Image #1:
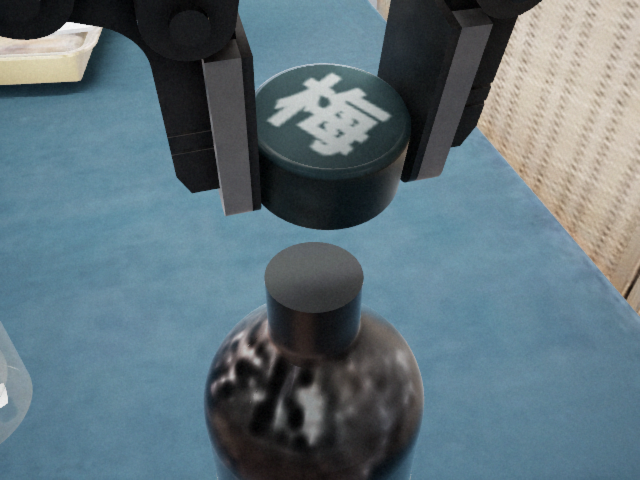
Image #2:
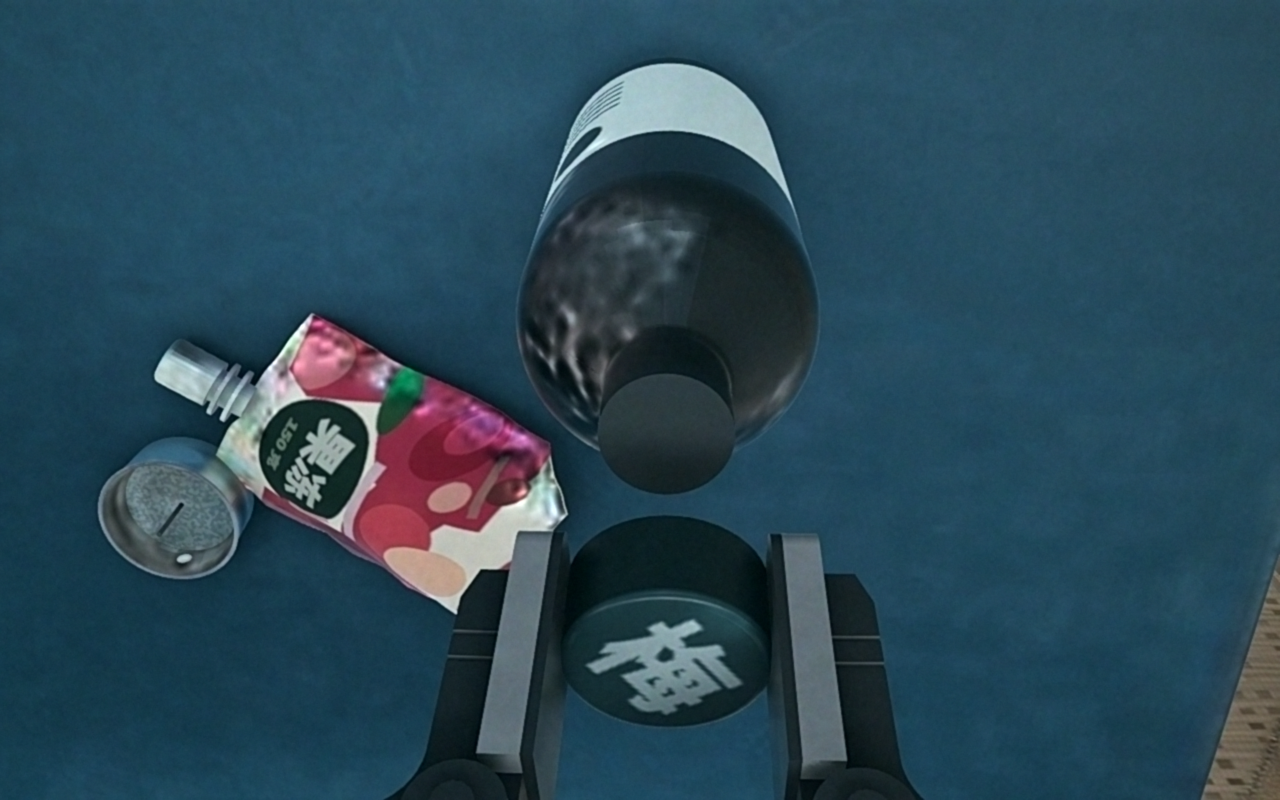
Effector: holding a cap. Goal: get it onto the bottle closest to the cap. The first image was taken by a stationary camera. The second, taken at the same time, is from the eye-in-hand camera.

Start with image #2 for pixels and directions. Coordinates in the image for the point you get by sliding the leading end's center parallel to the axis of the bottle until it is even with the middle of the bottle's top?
(669, 465)

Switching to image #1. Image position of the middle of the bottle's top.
(314, 275)

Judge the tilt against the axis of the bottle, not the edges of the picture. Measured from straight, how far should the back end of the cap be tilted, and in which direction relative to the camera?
11°, away from the camera

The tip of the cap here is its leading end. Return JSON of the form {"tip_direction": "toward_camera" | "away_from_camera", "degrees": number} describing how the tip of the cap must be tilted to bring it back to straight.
{"tip_direction": "toward_camera", "degrees": 11}

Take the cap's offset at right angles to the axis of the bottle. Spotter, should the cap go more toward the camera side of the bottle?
No

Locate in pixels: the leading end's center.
(324, 170)

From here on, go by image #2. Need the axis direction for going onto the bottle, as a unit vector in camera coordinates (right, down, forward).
[0.03, -0.45, 0.89]

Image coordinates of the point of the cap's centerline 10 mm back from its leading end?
(666, 639)

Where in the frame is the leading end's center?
(667, 585)

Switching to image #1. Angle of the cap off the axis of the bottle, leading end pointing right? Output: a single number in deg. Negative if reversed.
-3

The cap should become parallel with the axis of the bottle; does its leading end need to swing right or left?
Right

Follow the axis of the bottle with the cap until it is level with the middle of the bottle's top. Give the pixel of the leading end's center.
(322, 292)

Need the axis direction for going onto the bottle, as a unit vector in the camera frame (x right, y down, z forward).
[0.00, 0.74, 0.67]

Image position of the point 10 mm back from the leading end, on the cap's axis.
(327, 133)

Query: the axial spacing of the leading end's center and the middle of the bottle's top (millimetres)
35.0

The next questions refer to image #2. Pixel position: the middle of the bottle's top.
(666, 435)

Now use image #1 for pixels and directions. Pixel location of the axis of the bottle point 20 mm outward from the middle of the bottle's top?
(313, 211)

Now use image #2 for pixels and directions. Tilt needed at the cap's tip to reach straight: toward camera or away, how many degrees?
Away, 12°

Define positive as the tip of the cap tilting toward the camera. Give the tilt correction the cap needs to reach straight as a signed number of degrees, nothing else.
-12
